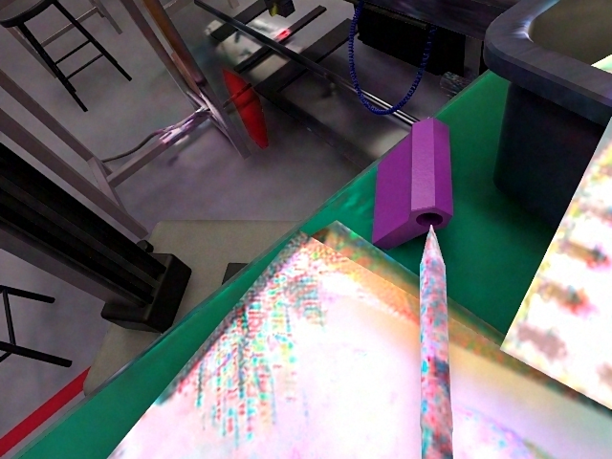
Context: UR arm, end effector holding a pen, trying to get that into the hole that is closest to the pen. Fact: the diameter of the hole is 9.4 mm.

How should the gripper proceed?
Tilt the pen's rear end 4° to the near side, pivoting on its leading end. Shift the pen 1 mm left. Then slide it straight in.
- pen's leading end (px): (431, 225)
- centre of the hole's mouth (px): (429, 219)
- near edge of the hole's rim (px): (429, 212)
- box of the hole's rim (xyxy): [416, 212, 442, 226]
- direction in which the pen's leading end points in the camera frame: [0.12, -0.89, 0.44]
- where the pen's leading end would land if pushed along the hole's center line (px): (431, 219)
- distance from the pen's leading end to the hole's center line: 1 mm
